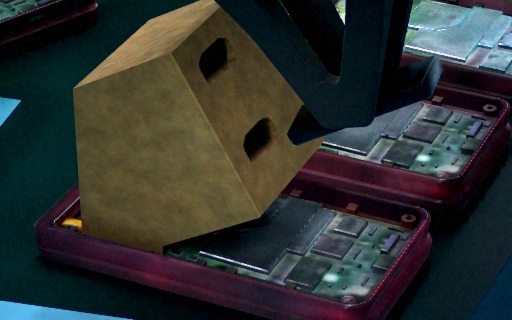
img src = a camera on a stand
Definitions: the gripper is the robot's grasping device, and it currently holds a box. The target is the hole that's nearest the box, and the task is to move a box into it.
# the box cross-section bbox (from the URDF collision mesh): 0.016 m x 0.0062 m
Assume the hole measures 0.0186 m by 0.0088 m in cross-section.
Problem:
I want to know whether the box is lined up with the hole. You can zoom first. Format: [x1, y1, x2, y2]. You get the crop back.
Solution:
[200, 0, 510, 310]
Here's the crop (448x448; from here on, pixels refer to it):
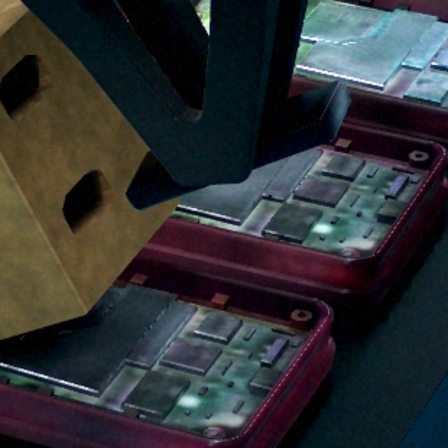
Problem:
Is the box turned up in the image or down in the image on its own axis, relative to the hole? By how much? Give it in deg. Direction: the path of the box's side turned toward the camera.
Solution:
7° down
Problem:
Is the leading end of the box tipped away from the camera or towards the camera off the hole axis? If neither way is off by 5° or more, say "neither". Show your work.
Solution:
Leading end at (139,182)
30 mm back along its center line: (267,135)
If it were straight, that would be at (265,142)
The difference has a component of 5.0 px away from the camera
At about 2.73 px/mm, that's 5.0 / 2.73 = 1.8 mm
Its rear end leans asin(1.8 / 30) = 3° that way, so its leading end points towards the camera
Answer: neither
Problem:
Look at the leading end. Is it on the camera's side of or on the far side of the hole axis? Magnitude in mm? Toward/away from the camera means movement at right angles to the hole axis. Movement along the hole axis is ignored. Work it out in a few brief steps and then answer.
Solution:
Leading end at (139,182), hole at (87,201)
Gap along the axis ≈ 13.2 mm
Pushed straight in, it lands at (86,199)
Its miss has a component of 0.7 px towards the camera
Scale that way ≈ 2.89 px/mm
Offset = 0.7 / 2.89 = 0.2 mm
Answer: 0.2 mm to the camera's side
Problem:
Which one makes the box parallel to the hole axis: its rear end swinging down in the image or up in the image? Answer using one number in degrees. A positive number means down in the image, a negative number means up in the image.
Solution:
+2
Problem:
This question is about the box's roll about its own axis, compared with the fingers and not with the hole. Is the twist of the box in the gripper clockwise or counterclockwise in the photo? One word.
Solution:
counterclockwise
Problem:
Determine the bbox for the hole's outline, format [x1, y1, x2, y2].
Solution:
[63, 169, 113, 238]
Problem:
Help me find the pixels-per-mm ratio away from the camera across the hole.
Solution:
2.9
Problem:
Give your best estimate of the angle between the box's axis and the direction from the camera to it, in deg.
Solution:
60
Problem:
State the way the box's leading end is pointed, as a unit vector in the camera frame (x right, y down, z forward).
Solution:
[-0.80, 0.29, 0.52]
